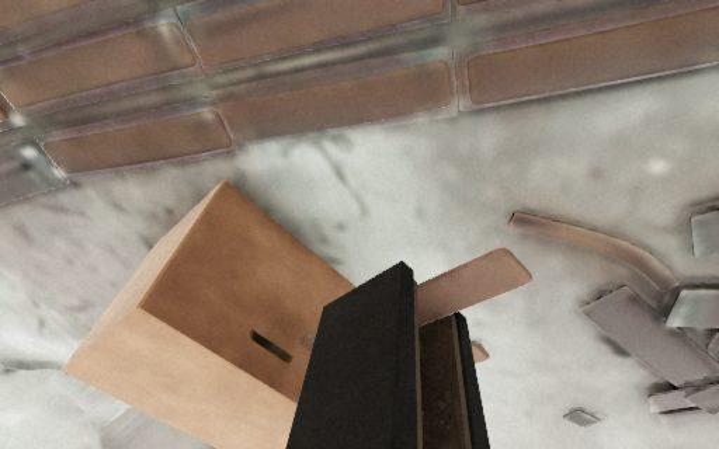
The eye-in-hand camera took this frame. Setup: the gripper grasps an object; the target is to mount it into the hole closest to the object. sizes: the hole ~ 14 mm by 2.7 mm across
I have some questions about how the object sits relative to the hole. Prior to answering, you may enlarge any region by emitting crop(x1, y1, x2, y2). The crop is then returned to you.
crop(210, 260, 360, 410)
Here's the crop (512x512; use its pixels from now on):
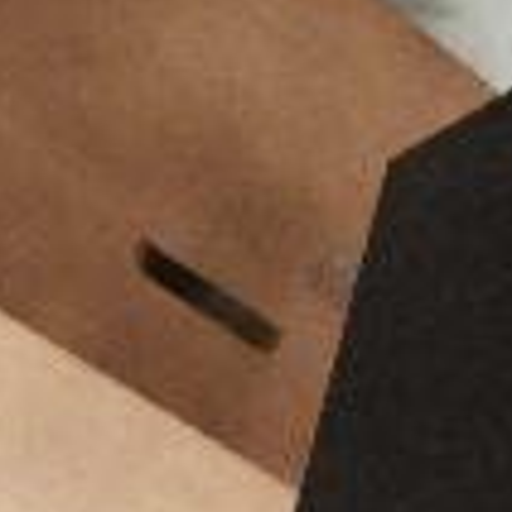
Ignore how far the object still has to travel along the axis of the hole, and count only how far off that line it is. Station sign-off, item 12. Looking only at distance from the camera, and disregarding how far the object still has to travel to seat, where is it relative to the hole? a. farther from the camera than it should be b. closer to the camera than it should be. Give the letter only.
a
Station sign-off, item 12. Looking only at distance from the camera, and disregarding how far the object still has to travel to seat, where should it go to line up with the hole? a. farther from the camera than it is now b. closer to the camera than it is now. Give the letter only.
b
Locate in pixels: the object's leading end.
[344, 316]
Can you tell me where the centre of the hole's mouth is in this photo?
[209, 299]
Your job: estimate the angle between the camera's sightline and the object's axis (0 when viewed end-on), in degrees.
44 degrees
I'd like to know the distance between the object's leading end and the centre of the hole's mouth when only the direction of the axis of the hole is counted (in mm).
6 mm
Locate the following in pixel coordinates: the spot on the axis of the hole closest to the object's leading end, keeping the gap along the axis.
[257, 273]
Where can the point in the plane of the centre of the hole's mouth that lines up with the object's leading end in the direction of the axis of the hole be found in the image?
[295, 339]
